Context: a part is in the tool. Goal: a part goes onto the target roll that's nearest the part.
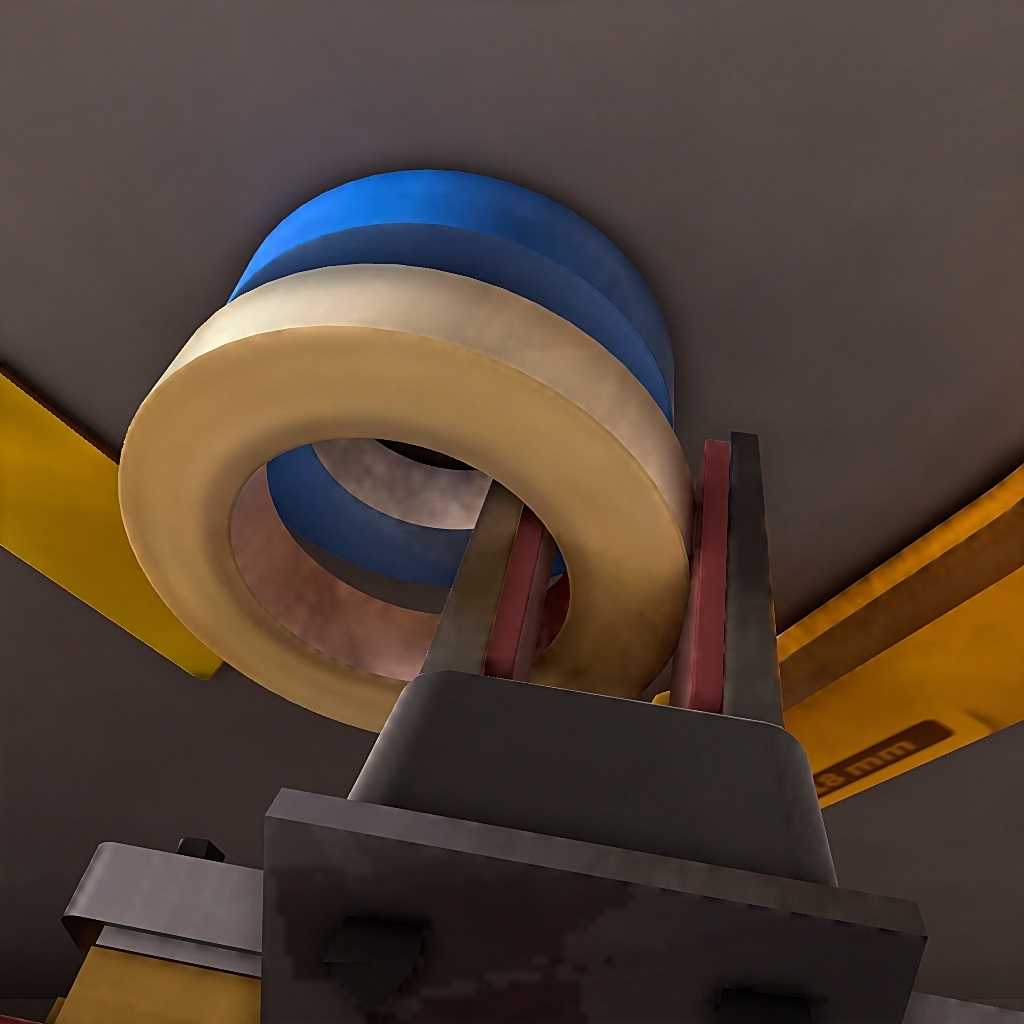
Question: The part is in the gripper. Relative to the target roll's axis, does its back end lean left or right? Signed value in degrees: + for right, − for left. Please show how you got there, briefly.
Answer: Leading end at (422, 505)
10 mm back along its center line: (404, 558)
If it were straight, that would be at (409, 560)
The difference has a component of 5.4 px left
At about 7.86 px/mm, that's 5.4 / 7.86 = 0.7 mm
Its back end leans asin(0.7 / 10) = 4° that way, so its leading end points right
Final answer: -4
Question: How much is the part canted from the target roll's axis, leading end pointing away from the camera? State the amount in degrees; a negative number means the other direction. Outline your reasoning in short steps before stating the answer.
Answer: Leading end at (422, 505)
10 mm back along its center line: (404, 558)
If it were straight, that would be at (409, 560)
The difference has a component of 1.0 px closer to the camera
At about 5.13 px/mm, that's 1.0 / 5.13 = 0.2 mm
Its back end leans asin(0.2 / 10) = 1° that way, so its leading end points farther from the camera
Final answer: 1
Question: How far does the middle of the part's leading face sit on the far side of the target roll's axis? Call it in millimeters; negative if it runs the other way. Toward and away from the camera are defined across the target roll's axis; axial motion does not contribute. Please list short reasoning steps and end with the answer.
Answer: Leading end at (422, 505), target roll at (437, 436)
Gap along the axis ≈ 19.9 mm
Pushed straight on, it lands at (446, 412)
Its miss has a component of 25.0 px closer to the camera
Scale that way ≈ 5.01 px/mm
Offset = 25.0 / 5.01 = 5.0 mm
Final answer: -5.0
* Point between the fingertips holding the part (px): (626, 492)
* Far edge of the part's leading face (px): (382, 661)
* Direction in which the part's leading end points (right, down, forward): [0.17, -0.67, 0.72]
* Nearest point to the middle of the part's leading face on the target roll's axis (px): (413, 529)
